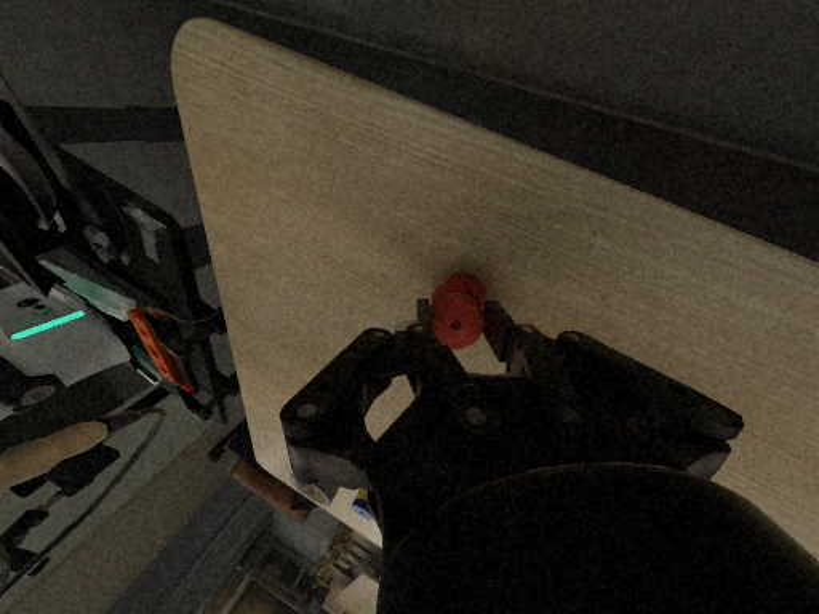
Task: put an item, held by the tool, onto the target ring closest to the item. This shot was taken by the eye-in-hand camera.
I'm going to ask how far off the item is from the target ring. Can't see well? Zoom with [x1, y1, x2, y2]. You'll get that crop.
[370, 230, 530, 390]
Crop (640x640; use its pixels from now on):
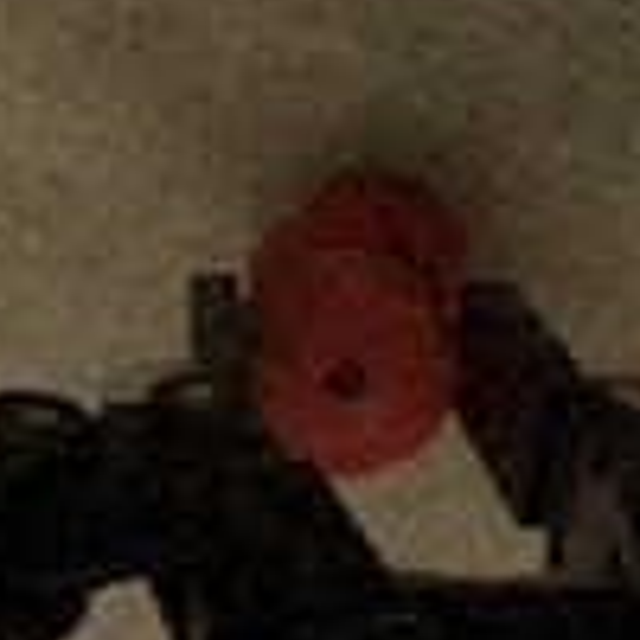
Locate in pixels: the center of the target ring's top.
[343, 301]
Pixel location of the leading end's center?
[334, 354]
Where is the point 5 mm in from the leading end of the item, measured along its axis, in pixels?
[340, 366]
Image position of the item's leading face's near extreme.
[369, 252]
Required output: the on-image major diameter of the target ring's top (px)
208
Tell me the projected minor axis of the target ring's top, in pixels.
167
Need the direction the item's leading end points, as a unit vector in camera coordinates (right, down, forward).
[-0.03, -0.34, 0.94]
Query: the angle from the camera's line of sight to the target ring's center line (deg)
34.9
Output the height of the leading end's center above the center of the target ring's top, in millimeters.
18
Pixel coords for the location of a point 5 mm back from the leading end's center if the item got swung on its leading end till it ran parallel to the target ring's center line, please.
[326, 371]
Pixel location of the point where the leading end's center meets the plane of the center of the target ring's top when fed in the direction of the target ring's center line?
[360, 299]
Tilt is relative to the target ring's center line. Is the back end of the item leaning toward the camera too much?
Yes
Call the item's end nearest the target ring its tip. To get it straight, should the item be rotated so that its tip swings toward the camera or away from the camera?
Toward the camera
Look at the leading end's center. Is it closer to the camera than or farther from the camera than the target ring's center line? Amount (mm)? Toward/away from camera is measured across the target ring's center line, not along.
2 mm closer
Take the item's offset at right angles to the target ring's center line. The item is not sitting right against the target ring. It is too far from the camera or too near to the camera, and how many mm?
Too near to the camera, by 2 mm.
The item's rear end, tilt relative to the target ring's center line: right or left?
Right
